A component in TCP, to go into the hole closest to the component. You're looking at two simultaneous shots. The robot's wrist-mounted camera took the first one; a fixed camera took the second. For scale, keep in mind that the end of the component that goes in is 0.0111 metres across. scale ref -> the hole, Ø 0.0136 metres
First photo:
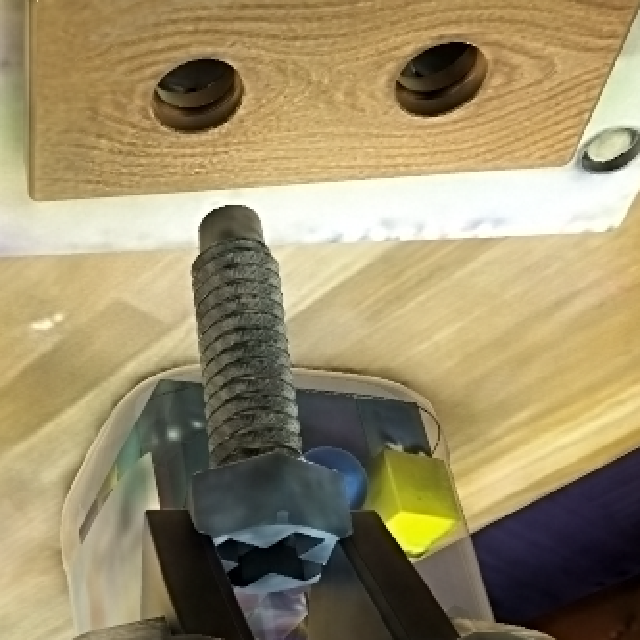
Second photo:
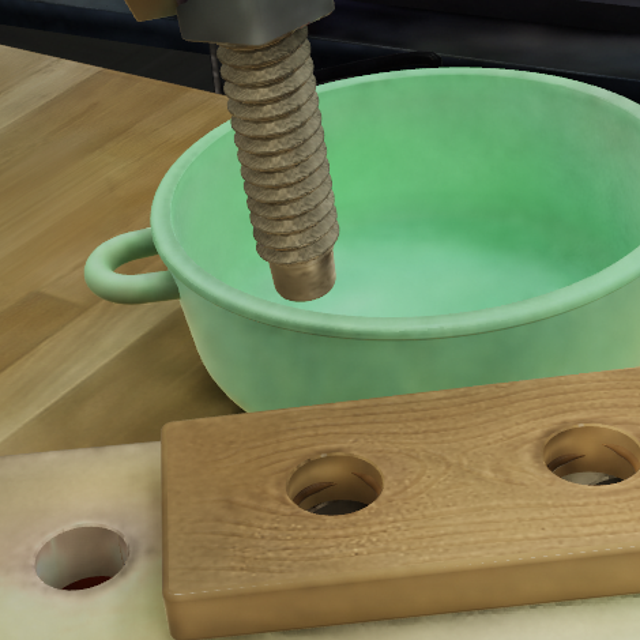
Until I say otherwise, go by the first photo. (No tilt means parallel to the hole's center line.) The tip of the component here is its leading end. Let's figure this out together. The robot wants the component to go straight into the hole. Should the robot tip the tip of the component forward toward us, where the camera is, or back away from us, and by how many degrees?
Back away from us, 3 degrees.
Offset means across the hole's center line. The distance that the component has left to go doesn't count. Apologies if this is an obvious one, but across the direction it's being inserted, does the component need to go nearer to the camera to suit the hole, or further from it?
further
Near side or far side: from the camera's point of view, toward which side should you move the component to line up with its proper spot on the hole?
Far side
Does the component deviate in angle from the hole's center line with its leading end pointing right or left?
right
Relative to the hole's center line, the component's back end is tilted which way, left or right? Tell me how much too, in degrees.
left, 5 deg
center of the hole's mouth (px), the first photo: [198, 97]
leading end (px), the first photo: [229, 222]
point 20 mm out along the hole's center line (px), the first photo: [219, 194]
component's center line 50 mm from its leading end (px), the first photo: [266, 554]
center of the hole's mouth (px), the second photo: [334, 483]
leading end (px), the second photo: [306, 285]
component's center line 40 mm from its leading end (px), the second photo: [257, 21]
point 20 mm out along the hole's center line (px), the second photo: [323, 369]
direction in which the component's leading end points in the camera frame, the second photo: [0.21, 0.78, 0.59]
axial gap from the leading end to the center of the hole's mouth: 30.5 mm
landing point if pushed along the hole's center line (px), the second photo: [324, 461]
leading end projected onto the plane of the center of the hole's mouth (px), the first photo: [195, 69]
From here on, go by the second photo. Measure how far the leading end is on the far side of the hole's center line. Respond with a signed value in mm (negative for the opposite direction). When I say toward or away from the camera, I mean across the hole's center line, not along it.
5.2
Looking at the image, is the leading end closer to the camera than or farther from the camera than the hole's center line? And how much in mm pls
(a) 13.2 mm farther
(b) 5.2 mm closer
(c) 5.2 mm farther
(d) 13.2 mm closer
c
